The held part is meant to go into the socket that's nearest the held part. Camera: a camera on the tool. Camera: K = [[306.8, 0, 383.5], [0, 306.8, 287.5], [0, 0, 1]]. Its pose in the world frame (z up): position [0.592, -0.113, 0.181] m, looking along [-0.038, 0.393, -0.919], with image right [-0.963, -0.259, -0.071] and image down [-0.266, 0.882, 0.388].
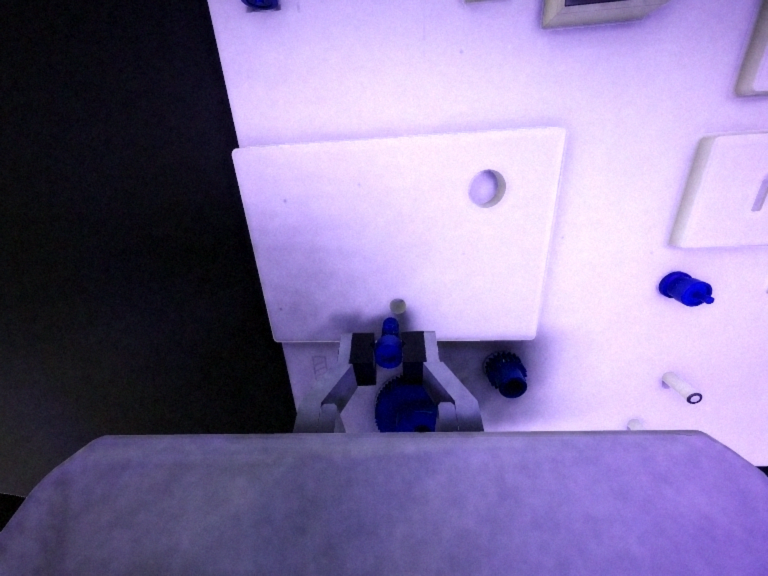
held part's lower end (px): x=390, y=324
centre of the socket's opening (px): x=397, y=306
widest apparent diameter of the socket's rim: 16 px
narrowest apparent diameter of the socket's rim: 15 px
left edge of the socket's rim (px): x=389, y=305
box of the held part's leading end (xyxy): [382, 317, 398, 331]
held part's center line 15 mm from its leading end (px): x=389, y=339
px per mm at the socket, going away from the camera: 1.6
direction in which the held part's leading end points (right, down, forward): [0.05, -0.39, 0.92]
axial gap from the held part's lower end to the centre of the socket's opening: 11.5 mm
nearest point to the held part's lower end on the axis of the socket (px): x=397, y=316
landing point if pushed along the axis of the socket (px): x=391, y=314

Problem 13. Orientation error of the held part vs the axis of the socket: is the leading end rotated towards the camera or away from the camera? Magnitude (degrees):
0°

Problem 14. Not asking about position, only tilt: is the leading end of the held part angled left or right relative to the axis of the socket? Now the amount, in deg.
1° left

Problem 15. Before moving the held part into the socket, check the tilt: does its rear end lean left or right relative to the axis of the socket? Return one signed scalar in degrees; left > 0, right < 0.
-1

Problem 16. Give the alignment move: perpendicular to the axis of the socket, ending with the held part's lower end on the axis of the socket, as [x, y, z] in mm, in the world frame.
[-1.8, -5.6, 0.0]

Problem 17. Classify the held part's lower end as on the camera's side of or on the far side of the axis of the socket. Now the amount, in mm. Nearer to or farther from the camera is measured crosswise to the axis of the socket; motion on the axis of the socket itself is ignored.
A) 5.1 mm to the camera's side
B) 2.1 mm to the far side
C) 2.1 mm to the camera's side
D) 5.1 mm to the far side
D

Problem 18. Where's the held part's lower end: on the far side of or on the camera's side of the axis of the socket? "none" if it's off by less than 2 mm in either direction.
far side

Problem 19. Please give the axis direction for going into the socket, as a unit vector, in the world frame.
[0.00, 0.00, -1.00]

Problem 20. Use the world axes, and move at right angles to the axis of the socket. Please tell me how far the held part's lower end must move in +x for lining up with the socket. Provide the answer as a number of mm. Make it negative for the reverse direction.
-1.8

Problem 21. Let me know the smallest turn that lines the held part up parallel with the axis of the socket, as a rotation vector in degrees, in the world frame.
[-1, 1, 0]
